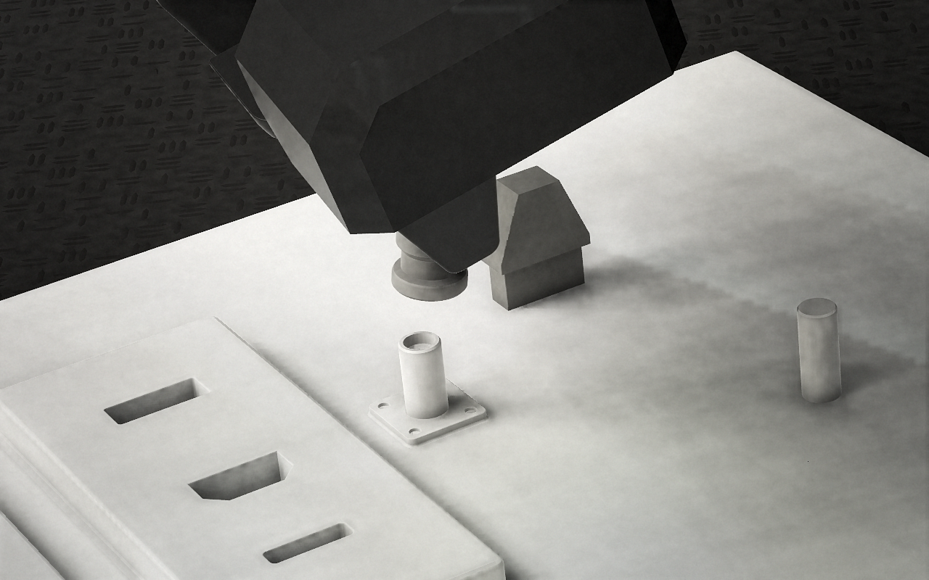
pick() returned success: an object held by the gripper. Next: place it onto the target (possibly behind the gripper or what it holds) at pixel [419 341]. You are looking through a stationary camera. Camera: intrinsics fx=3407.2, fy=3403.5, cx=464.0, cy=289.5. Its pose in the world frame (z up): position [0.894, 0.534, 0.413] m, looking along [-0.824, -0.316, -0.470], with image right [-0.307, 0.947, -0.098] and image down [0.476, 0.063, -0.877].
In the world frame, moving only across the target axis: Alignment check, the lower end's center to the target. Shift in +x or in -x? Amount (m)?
+x, 0.0022 m

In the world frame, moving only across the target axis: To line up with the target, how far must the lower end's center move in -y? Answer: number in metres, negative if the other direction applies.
0.0026

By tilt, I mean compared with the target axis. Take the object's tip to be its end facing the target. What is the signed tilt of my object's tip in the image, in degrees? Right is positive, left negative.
-8°

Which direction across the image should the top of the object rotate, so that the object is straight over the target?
Left

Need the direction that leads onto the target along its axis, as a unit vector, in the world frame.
[0.00, 0.00, -1.00]

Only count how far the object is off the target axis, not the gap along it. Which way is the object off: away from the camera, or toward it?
away

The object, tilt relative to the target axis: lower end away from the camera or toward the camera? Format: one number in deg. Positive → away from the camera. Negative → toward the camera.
1

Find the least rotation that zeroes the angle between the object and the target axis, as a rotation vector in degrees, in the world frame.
[8, 2, 0]

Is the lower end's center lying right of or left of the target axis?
Right

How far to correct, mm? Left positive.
3.2 mm

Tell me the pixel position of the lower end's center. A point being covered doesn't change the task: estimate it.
(429, 284)

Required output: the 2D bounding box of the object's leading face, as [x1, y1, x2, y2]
[391, 265, 467, 302]

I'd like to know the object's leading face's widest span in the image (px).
76 px

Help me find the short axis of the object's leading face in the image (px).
37 px

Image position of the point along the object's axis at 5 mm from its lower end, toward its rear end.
(430, 260)

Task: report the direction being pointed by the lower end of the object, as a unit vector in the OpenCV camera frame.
[-0.04, 0.87, 0.48]

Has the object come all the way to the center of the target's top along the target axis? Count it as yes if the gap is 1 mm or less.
No

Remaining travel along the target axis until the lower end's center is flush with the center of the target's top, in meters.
0.0114 m

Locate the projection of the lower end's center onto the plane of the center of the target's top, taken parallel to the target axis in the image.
(435, 336)

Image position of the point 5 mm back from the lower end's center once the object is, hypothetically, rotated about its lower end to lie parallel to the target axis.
(426, 260)

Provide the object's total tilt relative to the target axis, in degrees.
8°
